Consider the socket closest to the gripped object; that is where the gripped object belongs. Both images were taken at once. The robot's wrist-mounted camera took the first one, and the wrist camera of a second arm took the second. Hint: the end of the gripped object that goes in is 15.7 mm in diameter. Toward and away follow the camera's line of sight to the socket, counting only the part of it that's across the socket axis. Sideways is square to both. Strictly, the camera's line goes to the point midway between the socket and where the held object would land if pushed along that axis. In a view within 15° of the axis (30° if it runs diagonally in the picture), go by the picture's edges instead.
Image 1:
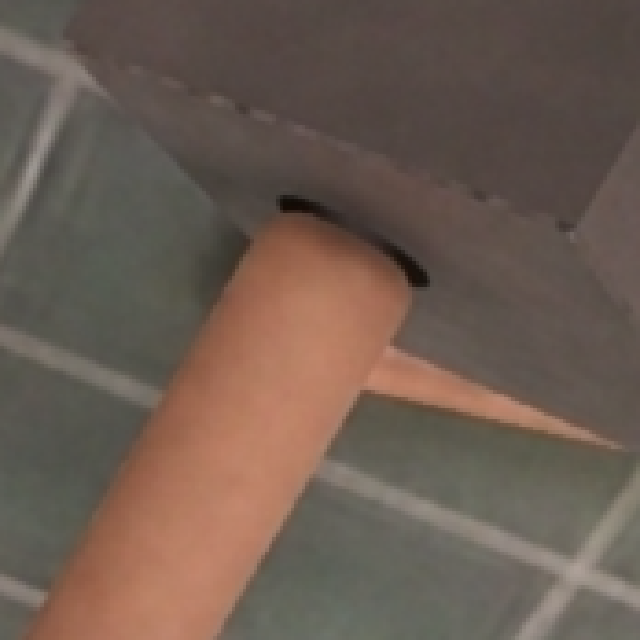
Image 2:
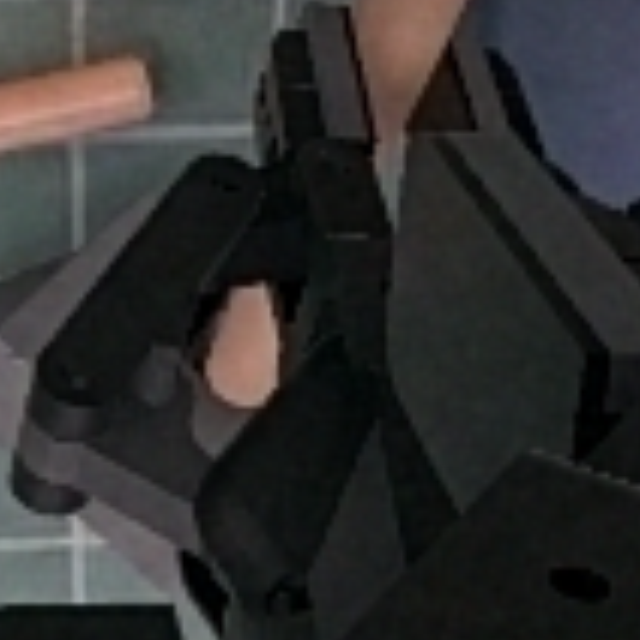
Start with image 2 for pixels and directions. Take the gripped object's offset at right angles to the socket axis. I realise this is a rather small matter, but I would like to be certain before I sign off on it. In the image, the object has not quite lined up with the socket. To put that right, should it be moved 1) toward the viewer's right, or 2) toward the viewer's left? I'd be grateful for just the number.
2
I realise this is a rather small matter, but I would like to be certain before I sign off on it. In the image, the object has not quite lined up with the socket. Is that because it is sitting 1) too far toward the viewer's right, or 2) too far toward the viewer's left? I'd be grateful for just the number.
1
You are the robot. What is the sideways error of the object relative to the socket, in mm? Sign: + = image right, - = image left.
+5.3 mm
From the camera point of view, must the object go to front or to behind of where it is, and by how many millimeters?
To behind, 4.8 mm
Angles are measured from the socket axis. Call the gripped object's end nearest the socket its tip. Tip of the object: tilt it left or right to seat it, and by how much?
Left by 3.6°
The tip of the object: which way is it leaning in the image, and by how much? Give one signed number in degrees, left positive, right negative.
-3.6°
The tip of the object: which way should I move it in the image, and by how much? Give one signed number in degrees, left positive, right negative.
3.6°
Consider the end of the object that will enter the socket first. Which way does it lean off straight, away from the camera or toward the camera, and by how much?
Toward the camera, 2.8°
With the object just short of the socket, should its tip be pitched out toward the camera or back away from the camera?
Back away from the camera
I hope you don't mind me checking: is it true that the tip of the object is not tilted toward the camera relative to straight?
No
